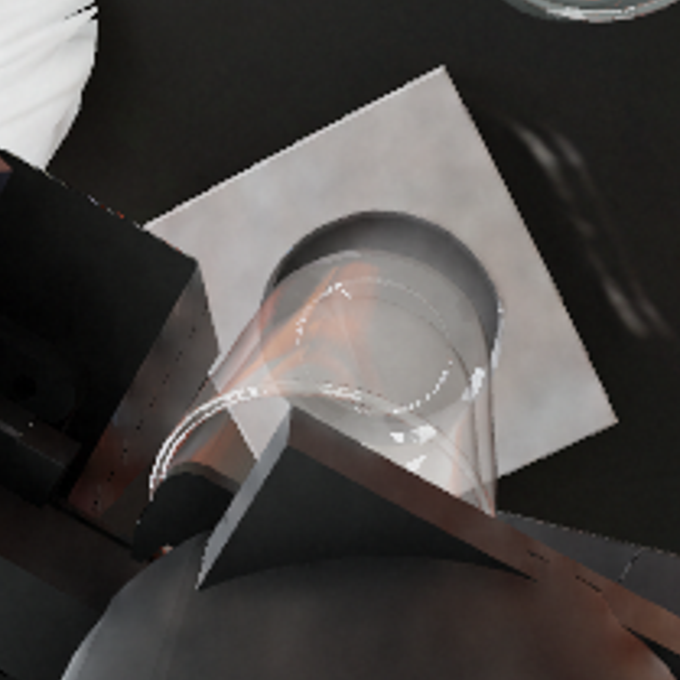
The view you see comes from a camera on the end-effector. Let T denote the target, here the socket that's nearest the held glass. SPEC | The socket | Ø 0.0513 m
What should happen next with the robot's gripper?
Tilt the held glass's back end 4° right and 16° up in the image, pivoting on its leading end. Move the held glass 1 mm up in the image. Then push it straight in.
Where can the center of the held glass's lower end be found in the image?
(373, 346)
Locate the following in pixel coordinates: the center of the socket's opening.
(380, 331)
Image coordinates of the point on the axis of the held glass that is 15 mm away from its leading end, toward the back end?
(362, 386)
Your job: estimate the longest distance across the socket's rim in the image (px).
245
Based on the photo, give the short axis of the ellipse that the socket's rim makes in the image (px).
234
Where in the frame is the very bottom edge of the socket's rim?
(376, 447)
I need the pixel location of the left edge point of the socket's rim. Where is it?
(258, 326)
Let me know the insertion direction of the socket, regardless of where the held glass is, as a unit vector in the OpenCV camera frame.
[0.18, -0.20, 0.96]
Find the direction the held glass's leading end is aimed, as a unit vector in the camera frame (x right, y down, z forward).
[0.23, -0.46, 0.86]
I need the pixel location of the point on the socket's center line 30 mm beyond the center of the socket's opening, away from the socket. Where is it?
(367, 370)
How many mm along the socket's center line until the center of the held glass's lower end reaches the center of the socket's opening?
Unclear from nearly end-on: about 0 to 13 mm. A side view would settle it.
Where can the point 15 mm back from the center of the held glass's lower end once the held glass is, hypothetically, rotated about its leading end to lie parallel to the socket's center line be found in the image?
(367, 366)
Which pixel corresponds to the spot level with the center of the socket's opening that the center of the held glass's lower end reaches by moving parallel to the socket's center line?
(376, 336)
